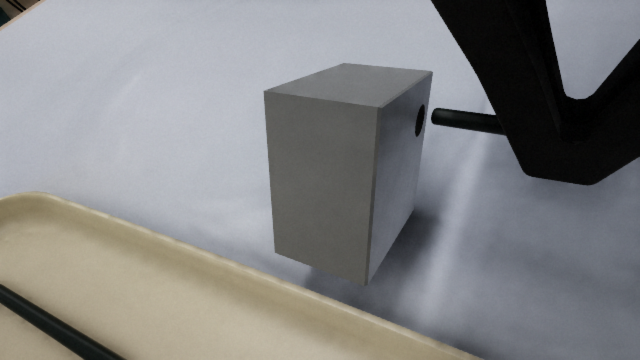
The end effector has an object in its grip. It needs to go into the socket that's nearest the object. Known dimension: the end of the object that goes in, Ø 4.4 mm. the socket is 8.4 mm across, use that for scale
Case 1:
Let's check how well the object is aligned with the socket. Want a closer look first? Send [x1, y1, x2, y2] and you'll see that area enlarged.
[400, 60, 500, 160]
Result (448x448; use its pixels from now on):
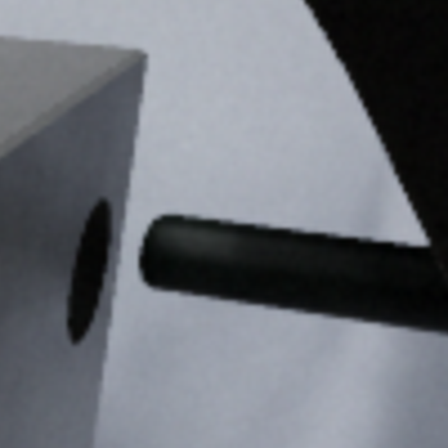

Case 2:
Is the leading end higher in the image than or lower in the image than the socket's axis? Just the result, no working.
higher

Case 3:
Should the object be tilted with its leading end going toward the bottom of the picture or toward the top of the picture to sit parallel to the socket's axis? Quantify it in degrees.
0°

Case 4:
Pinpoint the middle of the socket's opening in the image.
(89, 272)

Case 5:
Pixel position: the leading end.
(144, 249)

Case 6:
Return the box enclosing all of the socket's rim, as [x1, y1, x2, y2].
[67, 198, 111, 344]

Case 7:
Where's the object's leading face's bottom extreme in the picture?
(136, 286)

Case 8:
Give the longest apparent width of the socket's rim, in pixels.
149 px

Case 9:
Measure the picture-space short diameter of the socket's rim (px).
32 px

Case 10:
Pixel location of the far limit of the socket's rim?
(105, 273)

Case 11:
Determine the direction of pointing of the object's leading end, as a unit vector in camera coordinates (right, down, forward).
[-0.87, -0.22, 0.44]

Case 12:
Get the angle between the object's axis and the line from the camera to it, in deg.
79°

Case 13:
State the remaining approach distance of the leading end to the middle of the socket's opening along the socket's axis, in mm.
2 mm

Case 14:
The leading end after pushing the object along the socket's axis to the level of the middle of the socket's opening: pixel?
(102, 243)

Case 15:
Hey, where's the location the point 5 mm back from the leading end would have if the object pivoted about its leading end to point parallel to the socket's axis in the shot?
(234, 262)

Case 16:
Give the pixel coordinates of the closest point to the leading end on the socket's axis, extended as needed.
(132, 278)
